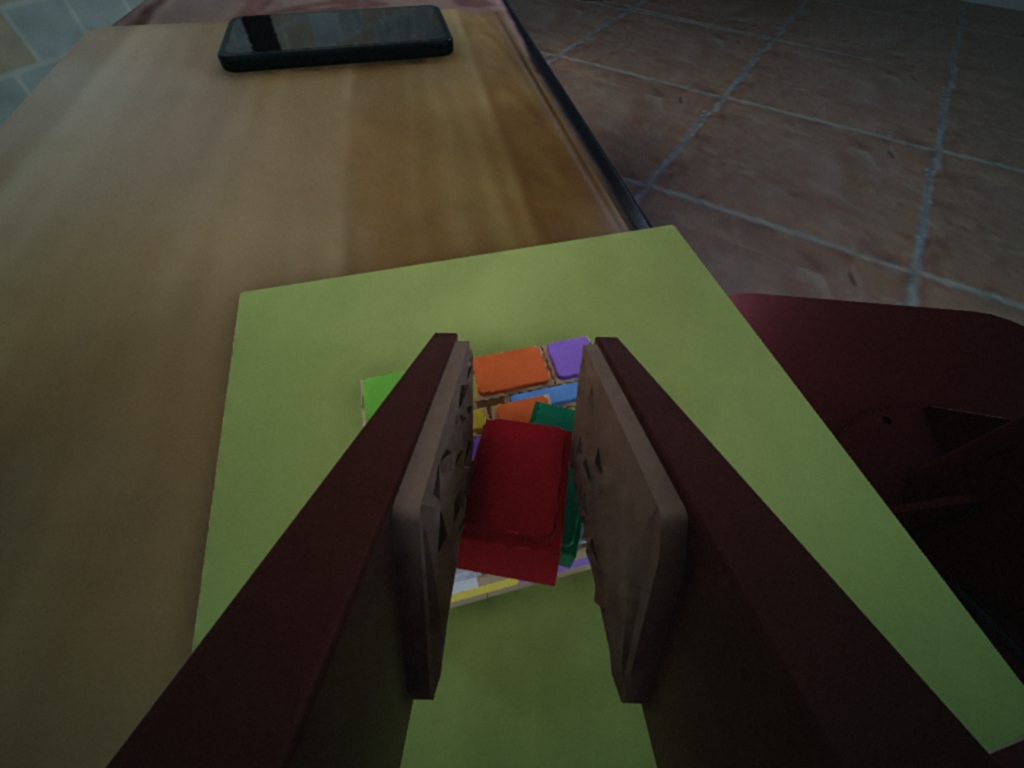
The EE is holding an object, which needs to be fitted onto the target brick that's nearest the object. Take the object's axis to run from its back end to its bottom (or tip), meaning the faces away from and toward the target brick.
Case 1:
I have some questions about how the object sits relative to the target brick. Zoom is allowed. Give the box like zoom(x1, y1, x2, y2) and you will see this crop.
zoom(250, 308, 710, 768)
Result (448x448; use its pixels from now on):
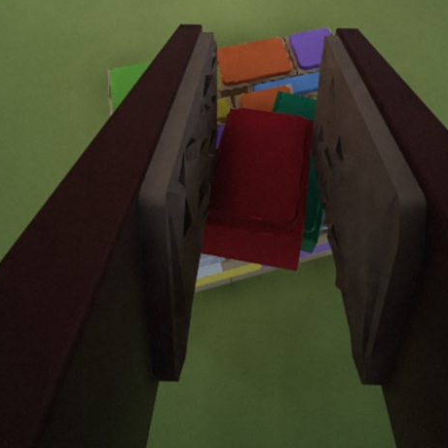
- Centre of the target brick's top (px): [296, 154]

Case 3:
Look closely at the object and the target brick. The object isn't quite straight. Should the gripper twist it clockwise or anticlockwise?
clockwise

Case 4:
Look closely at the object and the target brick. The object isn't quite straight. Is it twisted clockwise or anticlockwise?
anticlockwise
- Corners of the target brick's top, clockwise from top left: [281, 90], [340, 104], [314, 233], [245, 213]
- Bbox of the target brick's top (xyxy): [245, 90, 340, 233]
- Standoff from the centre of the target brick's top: 8.5 mm

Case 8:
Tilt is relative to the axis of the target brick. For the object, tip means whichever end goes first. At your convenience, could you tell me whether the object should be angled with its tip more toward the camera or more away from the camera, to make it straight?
Away

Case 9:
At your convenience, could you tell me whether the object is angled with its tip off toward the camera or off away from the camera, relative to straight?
Toward
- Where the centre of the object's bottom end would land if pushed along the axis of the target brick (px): [258, 212]

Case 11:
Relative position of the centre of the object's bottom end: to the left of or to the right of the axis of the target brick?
Left
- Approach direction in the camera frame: [-0.01, 0.57, 0.82]

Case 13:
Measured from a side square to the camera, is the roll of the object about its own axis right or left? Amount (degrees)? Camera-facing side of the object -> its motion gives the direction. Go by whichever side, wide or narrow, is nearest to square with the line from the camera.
Left, 7.8°

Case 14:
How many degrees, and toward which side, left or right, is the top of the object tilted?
2.5 degrees, left

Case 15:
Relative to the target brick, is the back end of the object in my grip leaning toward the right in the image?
No
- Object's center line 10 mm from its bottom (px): [261, 163]

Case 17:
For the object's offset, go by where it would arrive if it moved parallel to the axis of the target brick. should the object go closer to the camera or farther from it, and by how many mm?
farther from the camera, 13.4 mm
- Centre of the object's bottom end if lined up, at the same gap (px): [300, 136]

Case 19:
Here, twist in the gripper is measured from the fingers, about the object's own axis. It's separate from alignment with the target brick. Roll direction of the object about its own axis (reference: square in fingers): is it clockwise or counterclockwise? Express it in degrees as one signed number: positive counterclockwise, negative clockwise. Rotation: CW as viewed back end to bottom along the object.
-9.4
